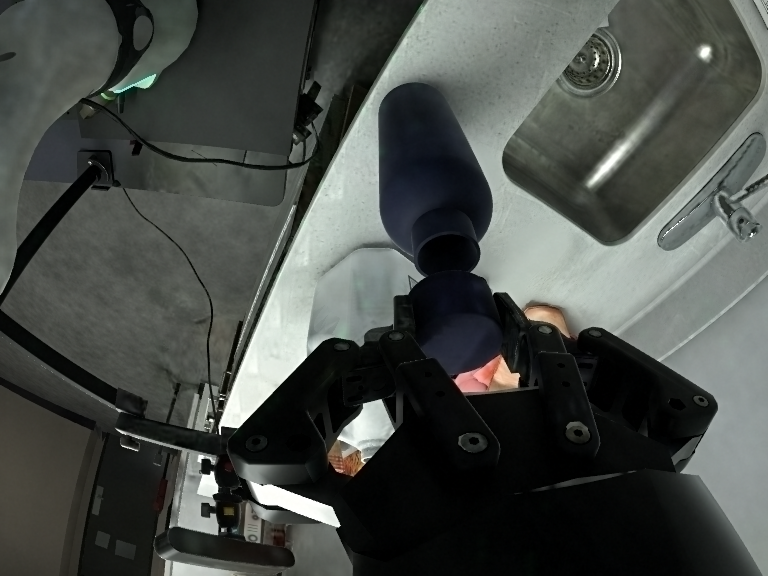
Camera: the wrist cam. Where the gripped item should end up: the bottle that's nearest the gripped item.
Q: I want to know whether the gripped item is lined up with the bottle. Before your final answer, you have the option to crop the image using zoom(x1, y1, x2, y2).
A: zoom(310, 160, 530, 380)
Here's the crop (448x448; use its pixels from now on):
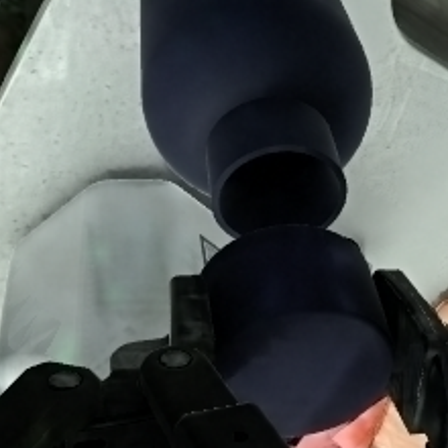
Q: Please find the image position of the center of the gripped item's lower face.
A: [282, 292]
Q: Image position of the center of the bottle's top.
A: [279, 199]
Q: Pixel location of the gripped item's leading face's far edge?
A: [293, 350]
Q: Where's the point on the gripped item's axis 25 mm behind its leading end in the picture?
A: [298, 373]
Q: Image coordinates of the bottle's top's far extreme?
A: [288, 246]
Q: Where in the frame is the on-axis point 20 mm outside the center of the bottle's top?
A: [290, 254]
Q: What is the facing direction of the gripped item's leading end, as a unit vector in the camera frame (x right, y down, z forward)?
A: [-0.01, -0.66, 0.75]
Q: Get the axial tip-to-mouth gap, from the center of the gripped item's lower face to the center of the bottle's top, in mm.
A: 31 mm
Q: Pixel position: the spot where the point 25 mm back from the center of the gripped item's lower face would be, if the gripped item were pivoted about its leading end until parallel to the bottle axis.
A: [297, 380]
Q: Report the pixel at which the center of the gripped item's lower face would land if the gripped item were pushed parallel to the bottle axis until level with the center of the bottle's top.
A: [266, 202]
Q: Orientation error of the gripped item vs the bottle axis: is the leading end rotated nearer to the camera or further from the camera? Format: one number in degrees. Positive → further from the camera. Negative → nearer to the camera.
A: +6
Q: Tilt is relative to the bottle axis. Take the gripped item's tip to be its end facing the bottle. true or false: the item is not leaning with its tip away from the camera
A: false
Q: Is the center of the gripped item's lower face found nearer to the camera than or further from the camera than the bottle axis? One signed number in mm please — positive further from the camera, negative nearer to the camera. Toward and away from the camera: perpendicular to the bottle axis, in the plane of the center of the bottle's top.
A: 0
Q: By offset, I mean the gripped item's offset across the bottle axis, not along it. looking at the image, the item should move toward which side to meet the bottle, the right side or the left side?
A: the right side
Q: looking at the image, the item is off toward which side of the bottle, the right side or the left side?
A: the left side
